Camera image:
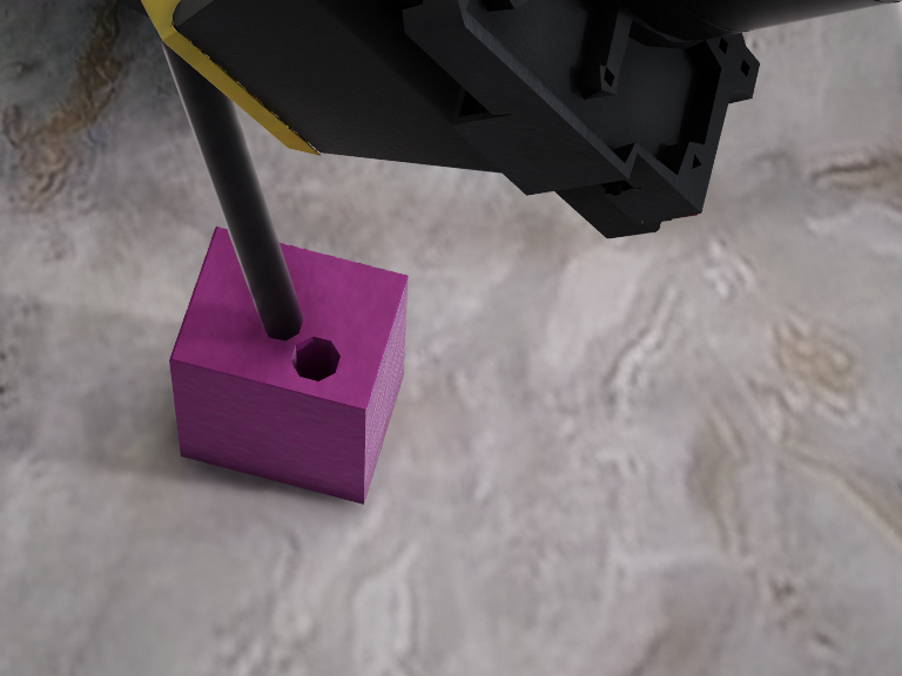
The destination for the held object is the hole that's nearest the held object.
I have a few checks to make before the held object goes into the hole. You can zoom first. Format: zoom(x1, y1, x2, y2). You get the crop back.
zoom(220, 260, 390, 430)
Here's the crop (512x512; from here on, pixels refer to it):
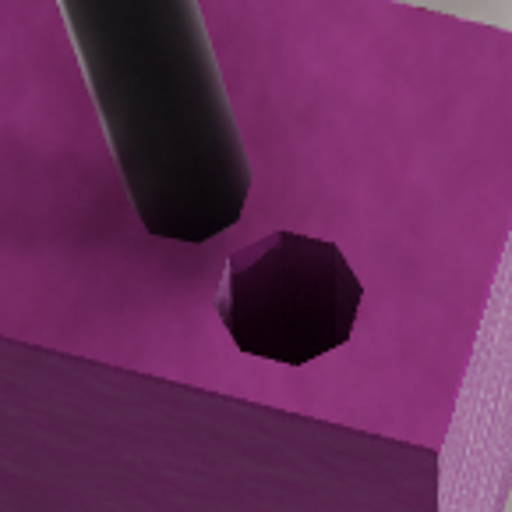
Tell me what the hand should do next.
Swing the held object's top 8.2° right and 2.0° closer to the camera, pivoting on its leading end. Move the held object 6.1 mm right and 5.9 mm closer to the camera. Then guide it straight in.
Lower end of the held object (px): (194, 199)
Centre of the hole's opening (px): (288, 297)
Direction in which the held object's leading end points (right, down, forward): [0.11, 0.46, 0.88]
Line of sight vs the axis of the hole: 25.6°
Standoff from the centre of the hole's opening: 3.1 mm
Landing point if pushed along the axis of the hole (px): (195, 219)
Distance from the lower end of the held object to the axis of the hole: 8.5 mm
